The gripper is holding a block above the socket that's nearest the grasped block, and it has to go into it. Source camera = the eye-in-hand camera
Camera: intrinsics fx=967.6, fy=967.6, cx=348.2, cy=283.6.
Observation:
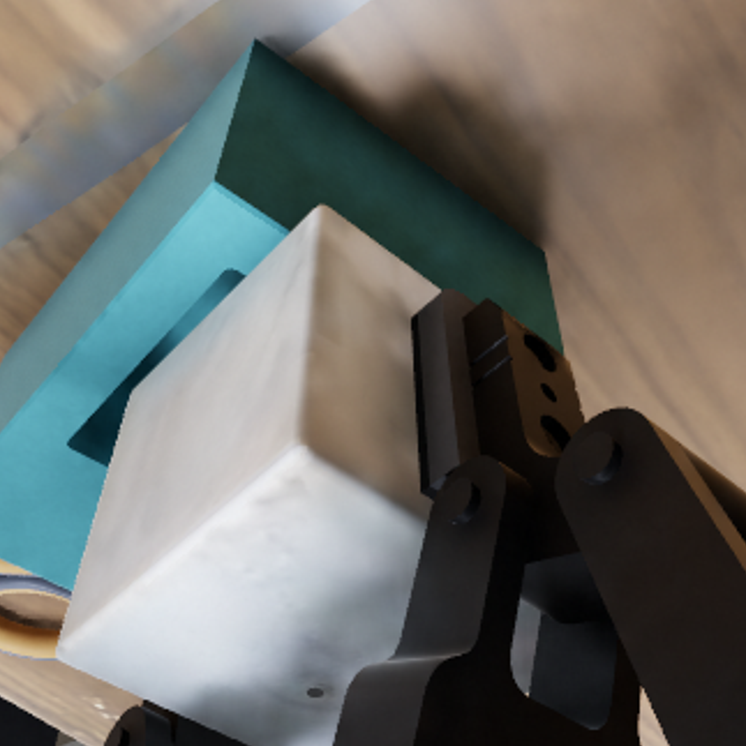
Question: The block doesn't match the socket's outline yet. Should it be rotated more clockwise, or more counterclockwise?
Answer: It should be rotated more counterclockwise.

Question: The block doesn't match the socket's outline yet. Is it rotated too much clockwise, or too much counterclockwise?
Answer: It's rotated too much clockwise.

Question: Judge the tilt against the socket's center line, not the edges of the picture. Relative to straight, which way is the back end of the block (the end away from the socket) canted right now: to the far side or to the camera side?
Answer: Camera side

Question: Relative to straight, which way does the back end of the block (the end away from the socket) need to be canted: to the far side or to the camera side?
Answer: Far side

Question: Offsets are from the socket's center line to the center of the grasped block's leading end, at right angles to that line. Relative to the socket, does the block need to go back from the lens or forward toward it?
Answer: Back from the lens, 19 mm.

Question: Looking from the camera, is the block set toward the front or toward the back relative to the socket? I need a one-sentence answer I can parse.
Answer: It is set toward the front.

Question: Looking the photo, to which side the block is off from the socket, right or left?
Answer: Right
